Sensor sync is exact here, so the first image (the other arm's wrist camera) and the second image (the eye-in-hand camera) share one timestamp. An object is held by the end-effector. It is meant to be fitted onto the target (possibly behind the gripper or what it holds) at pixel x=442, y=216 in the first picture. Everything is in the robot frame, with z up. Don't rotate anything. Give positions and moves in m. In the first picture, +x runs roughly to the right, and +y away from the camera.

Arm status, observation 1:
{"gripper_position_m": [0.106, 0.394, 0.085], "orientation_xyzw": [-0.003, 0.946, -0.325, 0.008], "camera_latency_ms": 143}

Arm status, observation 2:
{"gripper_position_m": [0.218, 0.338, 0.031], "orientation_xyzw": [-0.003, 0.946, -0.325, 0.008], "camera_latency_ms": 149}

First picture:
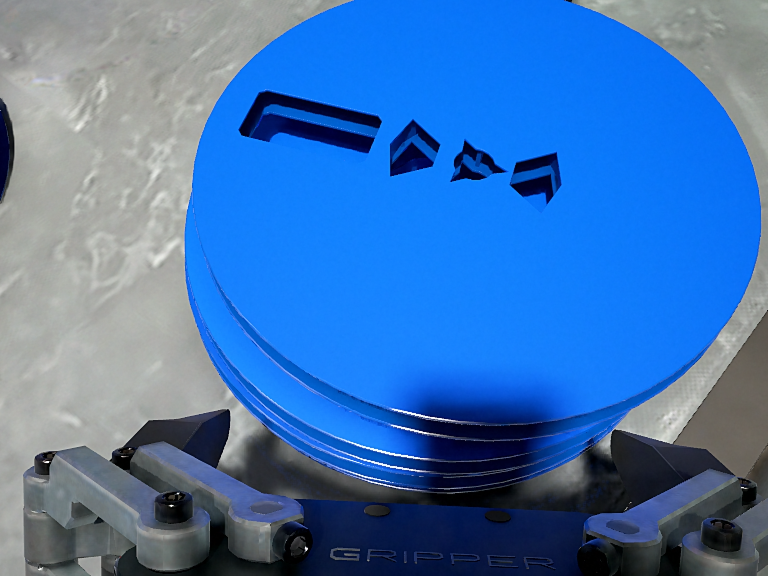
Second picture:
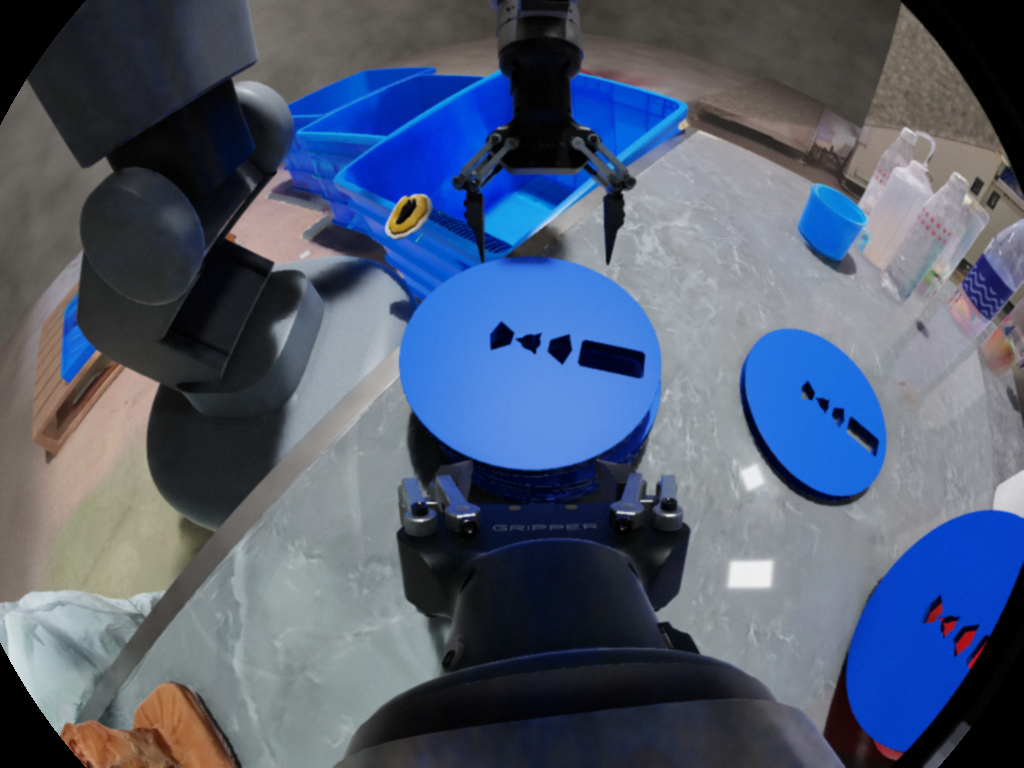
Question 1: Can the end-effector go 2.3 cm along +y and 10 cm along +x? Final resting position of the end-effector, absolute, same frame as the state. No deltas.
[0.318, 0.361, 0.031]

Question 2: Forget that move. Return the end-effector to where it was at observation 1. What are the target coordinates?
[0.106, 0.394, 0.085]
